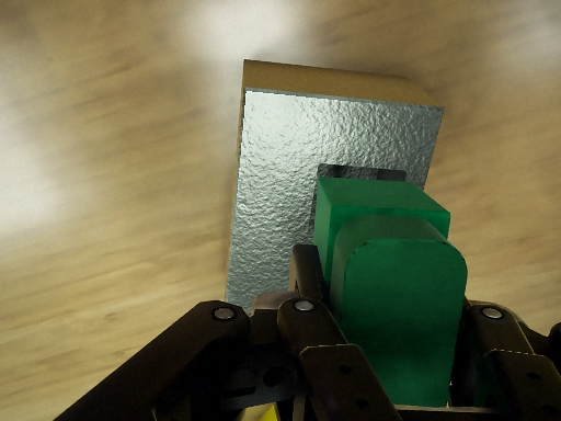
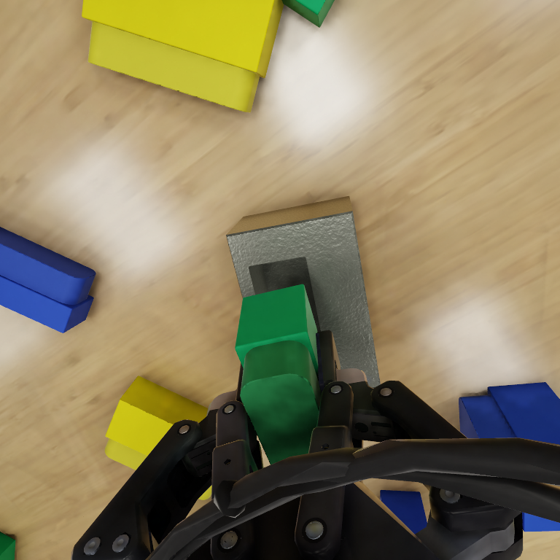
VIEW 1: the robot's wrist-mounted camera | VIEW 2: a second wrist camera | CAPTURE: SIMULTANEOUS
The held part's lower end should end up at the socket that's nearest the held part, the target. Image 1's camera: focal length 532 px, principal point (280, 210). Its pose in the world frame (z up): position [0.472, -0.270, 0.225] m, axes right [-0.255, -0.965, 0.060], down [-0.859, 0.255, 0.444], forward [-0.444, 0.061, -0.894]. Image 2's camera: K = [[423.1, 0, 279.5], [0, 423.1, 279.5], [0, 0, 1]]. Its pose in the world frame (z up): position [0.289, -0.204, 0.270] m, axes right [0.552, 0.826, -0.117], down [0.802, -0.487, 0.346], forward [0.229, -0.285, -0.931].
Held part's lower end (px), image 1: (356, 270)
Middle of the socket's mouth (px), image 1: (347, 244)
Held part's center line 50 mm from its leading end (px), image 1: (387, 342)
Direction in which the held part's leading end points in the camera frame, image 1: [-0.02, -0.26, 0.97]
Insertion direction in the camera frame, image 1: [-0.06, -0.44, 0.89]
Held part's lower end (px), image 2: (289, 340)
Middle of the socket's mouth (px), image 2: (288, 314)
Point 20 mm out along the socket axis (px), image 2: (284, 329)
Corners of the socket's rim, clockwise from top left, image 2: (248, 266), (305, 256), (326, 359), (273, 365)
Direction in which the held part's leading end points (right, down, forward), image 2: [0.01, -0.51, 0.86]
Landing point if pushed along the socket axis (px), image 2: (293, 319)
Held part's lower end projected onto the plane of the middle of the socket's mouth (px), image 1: (344, 235)
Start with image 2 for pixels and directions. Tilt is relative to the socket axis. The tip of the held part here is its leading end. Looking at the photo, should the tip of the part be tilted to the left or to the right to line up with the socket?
To the right.
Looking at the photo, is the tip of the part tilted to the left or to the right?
To the left.
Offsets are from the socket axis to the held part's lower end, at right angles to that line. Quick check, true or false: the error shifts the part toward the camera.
False
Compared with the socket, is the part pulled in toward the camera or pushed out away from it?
Pushed out
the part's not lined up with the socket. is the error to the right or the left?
to the right
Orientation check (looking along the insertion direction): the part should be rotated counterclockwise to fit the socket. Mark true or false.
False
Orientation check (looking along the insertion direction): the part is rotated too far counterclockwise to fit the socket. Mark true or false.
True
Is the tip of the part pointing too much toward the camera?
Yes
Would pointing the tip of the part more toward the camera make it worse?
Yes
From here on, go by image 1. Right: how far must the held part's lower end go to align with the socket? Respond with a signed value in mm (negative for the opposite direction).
0.0
